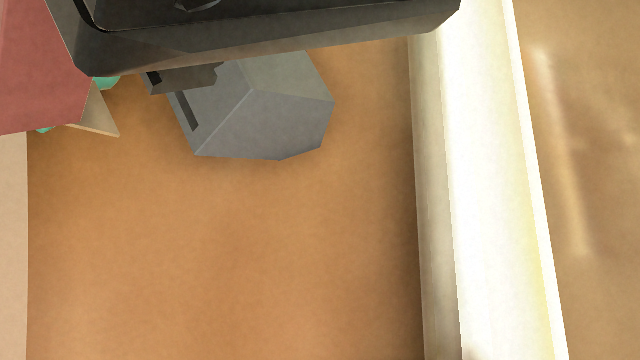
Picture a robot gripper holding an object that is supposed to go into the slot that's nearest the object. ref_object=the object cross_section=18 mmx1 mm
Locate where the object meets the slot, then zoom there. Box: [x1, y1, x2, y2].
[60, 30, 250, 220]
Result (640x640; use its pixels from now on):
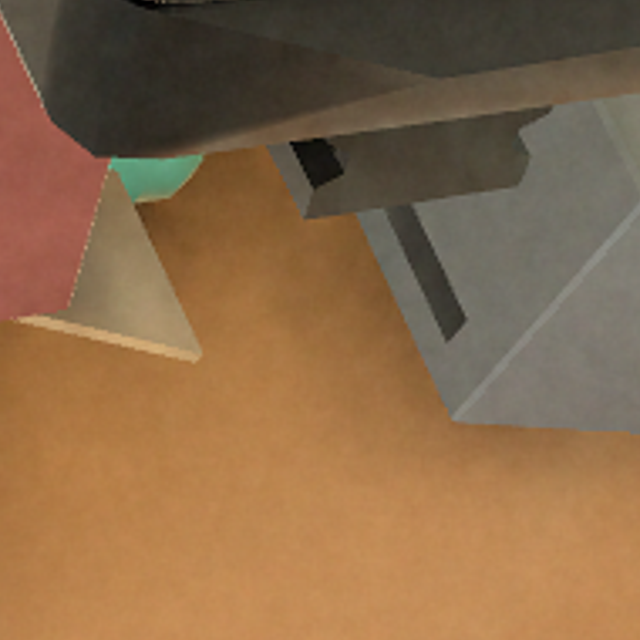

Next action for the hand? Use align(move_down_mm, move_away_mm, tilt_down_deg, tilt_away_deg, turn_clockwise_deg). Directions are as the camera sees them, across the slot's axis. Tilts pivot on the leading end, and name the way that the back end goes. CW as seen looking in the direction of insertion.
align(-4.6, -1.8, 7, 12, 0)

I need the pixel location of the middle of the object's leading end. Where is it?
[155, 265]

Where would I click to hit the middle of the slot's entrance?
[412, 237]

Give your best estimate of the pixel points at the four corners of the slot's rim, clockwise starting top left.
[378, 134], [467, 320], [447, 344], [359, 158]

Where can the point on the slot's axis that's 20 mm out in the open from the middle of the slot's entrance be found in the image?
[205, 210]

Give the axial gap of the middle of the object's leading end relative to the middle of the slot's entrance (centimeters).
2.3

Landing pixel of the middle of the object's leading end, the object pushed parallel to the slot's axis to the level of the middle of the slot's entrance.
[393, 291]

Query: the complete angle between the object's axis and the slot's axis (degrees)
14

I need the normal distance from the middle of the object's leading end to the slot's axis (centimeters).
0.5
